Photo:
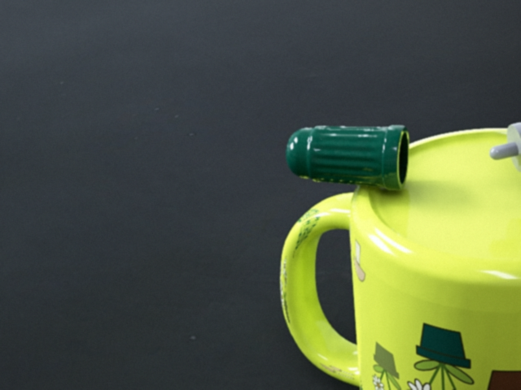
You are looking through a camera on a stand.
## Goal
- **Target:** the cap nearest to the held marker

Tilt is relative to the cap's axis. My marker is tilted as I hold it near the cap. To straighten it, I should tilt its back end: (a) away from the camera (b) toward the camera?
b

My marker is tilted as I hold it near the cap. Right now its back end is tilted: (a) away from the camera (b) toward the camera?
a

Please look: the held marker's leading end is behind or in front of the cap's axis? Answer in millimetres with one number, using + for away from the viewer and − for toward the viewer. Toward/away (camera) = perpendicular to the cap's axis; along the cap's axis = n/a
-5

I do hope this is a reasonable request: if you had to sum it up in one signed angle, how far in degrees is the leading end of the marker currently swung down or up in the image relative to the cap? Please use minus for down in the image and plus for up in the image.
-16°

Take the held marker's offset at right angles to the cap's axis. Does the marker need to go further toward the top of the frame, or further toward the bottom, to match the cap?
Further toward the bottom

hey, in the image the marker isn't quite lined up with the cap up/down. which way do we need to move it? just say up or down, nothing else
down
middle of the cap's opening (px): x=403, y=158
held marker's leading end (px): x=489, y=154
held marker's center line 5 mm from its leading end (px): x=506, y=150
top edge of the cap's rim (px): x=405, y=131
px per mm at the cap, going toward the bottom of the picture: 3.5
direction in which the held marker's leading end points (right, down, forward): [-0.97, 0.23, -0.07]
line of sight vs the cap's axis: 80 degrees
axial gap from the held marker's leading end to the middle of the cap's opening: 25 mm
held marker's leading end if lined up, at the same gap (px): x=490, y=162
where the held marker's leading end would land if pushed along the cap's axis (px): x=401, y=150
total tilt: 28 degrees
